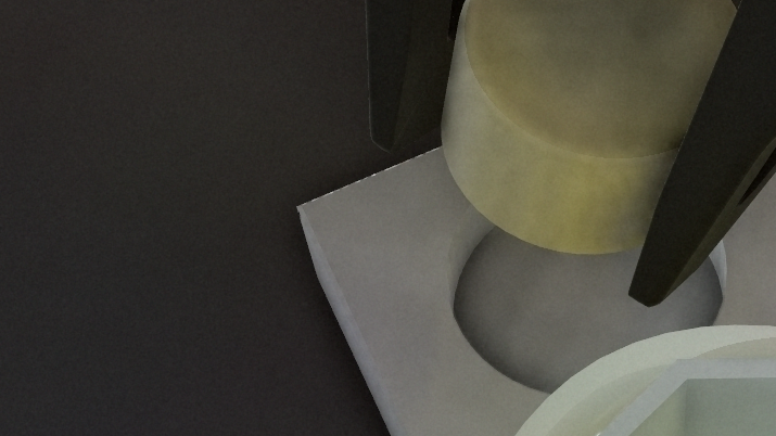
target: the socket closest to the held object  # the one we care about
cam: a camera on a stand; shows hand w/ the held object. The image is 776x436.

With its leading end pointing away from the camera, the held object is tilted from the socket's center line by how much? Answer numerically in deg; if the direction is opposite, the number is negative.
-3

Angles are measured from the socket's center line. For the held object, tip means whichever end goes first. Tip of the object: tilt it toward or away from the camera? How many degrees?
Away, 3°

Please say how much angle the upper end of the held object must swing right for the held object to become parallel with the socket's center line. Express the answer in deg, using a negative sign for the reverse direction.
-10

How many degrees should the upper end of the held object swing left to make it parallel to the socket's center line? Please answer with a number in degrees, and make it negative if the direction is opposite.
10
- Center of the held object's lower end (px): (579, 134)
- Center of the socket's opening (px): (586, 269)
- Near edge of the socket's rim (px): (592, 399)
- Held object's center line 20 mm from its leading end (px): (604, 40)
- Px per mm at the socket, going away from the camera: 6.5
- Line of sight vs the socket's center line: 26°
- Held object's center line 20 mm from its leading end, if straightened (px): (575, 47)
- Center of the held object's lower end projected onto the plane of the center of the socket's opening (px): (586, 267)
